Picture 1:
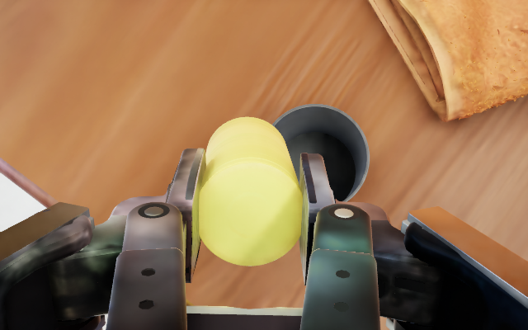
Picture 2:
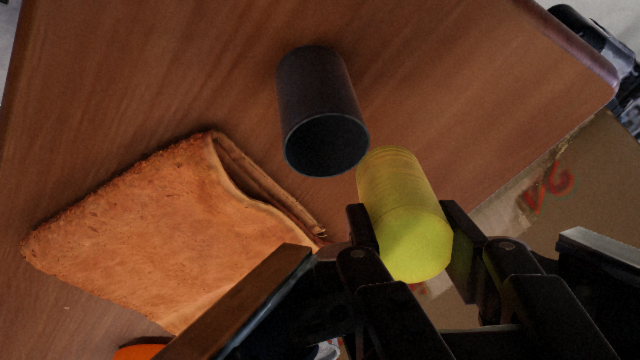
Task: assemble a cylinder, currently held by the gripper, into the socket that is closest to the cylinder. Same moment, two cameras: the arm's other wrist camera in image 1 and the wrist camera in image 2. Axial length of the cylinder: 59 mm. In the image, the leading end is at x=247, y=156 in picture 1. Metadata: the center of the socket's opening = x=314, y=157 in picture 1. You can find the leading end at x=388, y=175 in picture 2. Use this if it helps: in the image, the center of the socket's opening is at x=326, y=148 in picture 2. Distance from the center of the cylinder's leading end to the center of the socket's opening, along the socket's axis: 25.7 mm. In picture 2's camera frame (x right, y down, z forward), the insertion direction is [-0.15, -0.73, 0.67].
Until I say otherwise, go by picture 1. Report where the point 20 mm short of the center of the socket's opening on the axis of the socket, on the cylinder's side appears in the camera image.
x=314, y=150
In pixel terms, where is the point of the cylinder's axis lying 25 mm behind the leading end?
x=248, y=177
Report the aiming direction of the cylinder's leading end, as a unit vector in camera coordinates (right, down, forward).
[-0.04, -0.28, 0.96]
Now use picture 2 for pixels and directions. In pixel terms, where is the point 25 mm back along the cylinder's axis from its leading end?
x=396, y=200
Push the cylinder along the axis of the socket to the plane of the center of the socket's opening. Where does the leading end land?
x=375, y=137
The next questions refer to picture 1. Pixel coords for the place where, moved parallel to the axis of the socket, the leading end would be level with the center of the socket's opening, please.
x=254, y=164
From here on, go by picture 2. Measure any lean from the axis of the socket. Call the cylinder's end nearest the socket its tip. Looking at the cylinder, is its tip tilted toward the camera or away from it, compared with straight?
away
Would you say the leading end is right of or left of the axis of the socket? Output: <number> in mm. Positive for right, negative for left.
24.3
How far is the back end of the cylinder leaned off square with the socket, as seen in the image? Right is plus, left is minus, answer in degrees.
-2.3°
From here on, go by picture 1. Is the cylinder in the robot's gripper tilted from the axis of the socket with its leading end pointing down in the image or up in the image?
Up
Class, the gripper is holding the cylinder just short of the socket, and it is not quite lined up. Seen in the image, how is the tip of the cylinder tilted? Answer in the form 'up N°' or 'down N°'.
up 22.3°
